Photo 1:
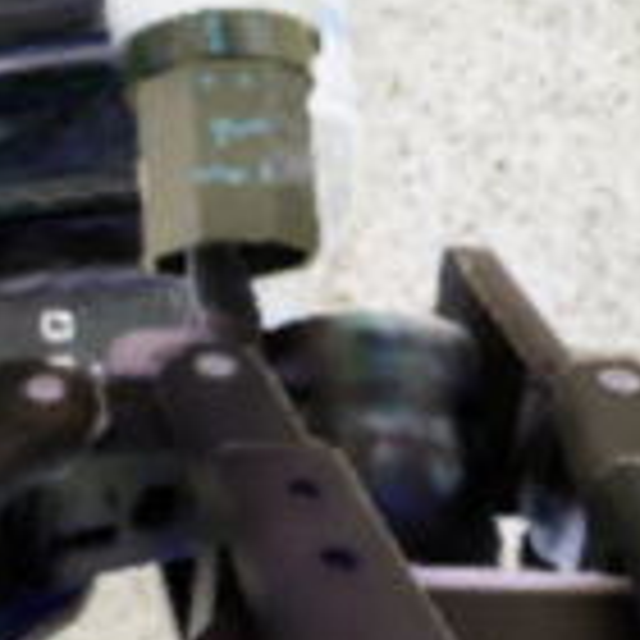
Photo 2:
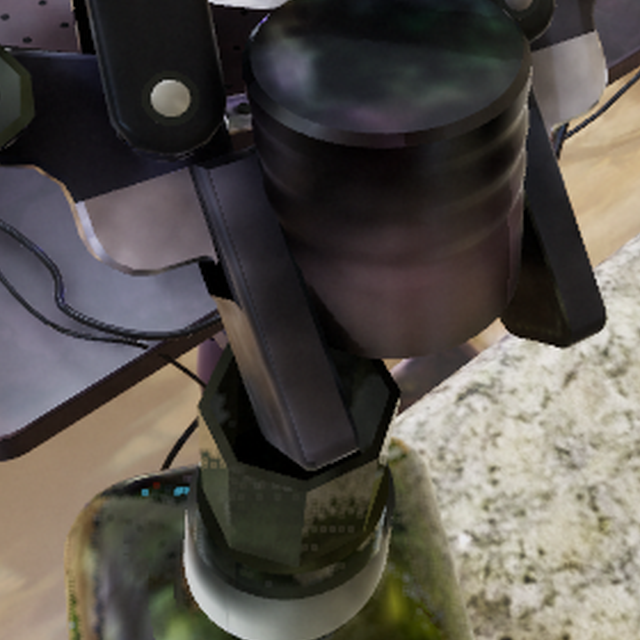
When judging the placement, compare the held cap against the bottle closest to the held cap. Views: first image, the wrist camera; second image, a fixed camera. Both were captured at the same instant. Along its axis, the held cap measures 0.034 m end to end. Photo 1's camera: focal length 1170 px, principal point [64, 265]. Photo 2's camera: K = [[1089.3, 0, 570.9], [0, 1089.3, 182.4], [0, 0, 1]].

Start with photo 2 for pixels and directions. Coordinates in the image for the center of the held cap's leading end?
[399, 264]
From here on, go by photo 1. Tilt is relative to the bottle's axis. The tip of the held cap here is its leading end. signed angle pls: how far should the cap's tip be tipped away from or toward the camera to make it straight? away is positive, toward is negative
-11.4°
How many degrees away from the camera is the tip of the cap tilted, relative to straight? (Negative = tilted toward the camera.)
11.4°
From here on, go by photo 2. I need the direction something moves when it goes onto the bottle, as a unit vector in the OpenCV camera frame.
[-0.22, 0.63, 0.75]
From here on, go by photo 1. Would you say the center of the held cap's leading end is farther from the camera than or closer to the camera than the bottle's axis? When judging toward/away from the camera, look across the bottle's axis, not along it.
Closer
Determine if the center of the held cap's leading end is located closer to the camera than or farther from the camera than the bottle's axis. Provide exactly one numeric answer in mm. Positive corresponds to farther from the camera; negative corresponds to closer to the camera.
-3
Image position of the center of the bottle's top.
[230, 262]
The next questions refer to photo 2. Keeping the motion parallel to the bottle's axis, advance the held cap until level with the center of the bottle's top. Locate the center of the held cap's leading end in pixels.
[388, 325]
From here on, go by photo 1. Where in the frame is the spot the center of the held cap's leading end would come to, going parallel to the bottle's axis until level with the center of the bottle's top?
[346, 248]
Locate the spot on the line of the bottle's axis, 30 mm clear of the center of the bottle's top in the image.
[244, 478]
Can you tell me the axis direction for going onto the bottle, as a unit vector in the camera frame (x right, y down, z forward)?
[-0.03, -0.97, 0.25]
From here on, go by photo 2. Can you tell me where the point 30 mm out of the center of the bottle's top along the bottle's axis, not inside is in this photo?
[312, 267]
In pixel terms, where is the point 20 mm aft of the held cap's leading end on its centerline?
[393, 146]
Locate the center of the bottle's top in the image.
[301, 399]
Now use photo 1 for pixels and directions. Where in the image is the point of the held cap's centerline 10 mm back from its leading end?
[361, 428]
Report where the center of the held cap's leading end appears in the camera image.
[356, 355]
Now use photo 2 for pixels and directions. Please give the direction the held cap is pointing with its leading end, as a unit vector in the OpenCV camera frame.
[-0.07, 0.73, 0.68]
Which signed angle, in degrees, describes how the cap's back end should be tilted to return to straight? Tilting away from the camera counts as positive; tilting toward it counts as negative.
-7.4°
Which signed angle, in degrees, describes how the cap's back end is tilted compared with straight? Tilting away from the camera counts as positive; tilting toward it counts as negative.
+7.4°
